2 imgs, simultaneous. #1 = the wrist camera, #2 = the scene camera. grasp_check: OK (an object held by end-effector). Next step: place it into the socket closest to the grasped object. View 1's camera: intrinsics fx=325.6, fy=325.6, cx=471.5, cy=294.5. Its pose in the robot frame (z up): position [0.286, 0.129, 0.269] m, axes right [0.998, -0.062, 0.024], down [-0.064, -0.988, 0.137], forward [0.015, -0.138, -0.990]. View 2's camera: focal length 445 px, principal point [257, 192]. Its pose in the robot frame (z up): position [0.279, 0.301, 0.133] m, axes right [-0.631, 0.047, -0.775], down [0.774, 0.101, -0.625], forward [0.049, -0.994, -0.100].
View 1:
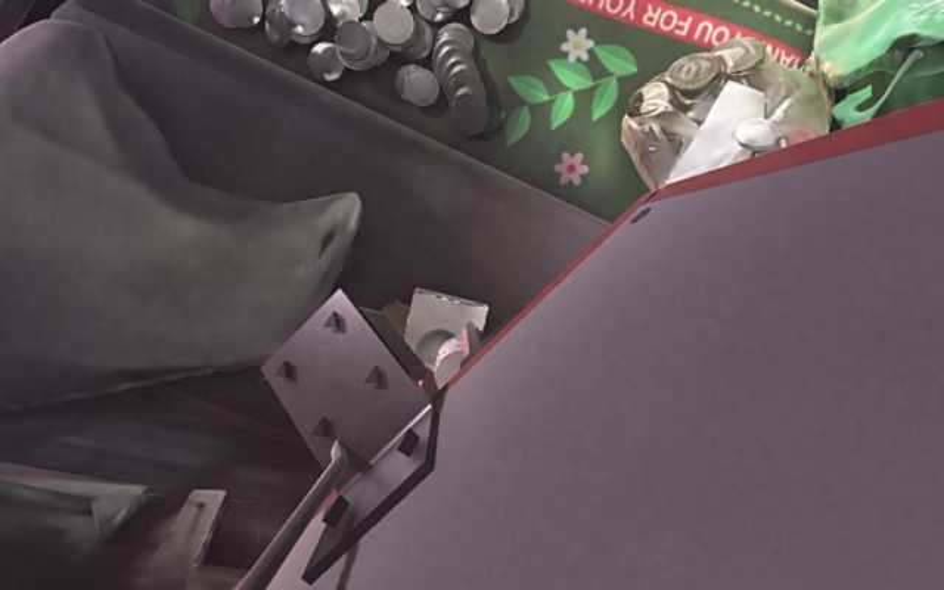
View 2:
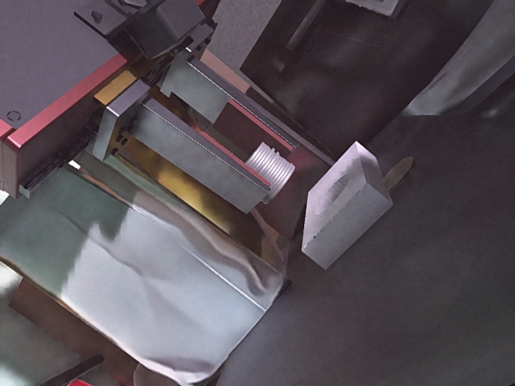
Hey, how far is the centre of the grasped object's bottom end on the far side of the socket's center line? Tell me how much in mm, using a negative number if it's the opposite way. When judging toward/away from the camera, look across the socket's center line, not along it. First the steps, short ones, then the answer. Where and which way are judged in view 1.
View 1: leading end at [460, 360], socket at [438, 351]
View 2: leading end at [280, 185], socket at [332, 193]
Let g be the gap along the axis, d the offset away from view 1's camera, and s the offset to the right in view 1
s ≈ 13.2 mm
In view 1 it looks 1.7 mm out along the axis: 0.31 g + 0.94 d - 0.1 s = 1.7
In view 2 it looks 23.4 mm out along the axis: 0.97 g + 0.23 d + 0.04 s = 23.4
Solving: g = 24.8 mm, d = -5.0 mm
Answer: -5.0

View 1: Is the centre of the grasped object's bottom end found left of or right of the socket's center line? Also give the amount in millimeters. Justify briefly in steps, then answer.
Leading end at [460, 360], socket at [438, 351]
Gap along the axis ≈ 24.7 mm
Pushed straight in, it lands at [461, 346]
Its miss has a component of 21.9 px right
Scale that way ≈ 1.66 px/mm
Offset = 21.9 / 1.66 = 13.2 mm
Answer: right, 13.2 mm
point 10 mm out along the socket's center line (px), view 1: [437, 356]
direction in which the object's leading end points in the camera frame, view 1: [-0.04, -0.14, 0.99]
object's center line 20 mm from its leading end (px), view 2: [249, 161]
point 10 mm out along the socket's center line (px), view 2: [318, 182]
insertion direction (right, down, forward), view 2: [0.77, 0.62, 0.10]
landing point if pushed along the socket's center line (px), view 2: [316, 214]
